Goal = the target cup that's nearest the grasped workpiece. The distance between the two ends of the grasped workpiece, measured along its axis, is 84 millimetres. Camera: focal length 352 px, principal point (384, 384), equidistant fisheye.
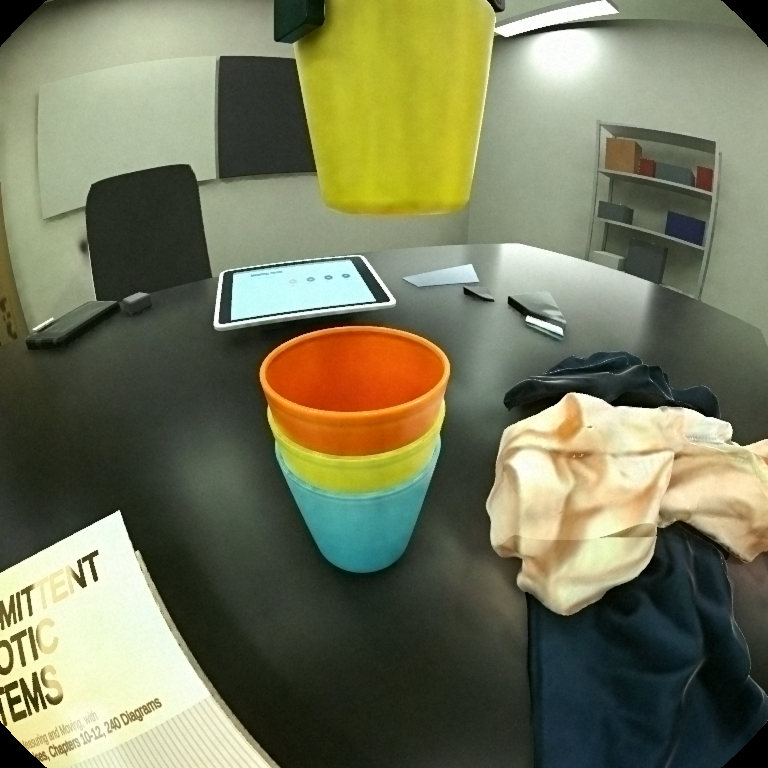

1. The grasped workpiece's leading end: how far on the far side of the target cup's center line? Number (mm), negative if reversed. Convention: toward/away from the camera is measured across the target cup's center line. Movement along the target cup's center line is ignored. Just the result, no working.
17
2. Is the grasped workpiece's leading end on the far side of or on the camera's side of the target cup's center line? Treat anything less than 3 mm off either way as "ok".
Far side
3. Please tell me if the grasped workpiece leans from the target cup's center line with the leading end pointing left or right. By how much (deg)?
Right, 2°
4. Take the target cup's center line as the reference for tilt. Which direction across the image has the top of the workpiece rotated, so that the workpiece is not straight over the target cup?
Left
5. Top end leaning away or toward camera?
toward
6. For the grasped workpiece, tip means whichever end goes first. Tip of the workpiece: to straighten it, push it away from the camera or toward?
Toward
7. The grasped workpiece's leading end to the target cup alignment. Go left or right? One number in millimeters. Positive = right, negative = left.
-17
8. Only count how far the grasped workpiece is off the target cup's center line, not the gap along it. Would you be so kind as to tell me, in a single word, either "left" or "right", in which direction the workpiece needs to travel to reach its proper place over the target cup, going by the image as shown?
left
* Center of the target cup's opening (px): (354, 359)
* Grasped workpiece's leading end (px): (395, 209)
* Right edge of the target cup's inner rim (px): (443, 359)
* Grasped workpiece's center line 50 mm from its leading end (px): (394, 90)
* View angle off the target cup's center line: 64°
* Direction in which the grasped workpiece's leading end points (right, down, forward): [0.02, 0.83, 0.56]
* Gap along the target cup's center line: 59 mm
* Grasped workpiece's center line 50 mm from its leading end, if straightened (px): (397, 92)
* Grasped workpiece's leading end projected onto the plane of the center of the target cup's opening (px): (393, 342)
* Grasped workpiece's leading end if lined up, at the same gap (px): (351, 211)
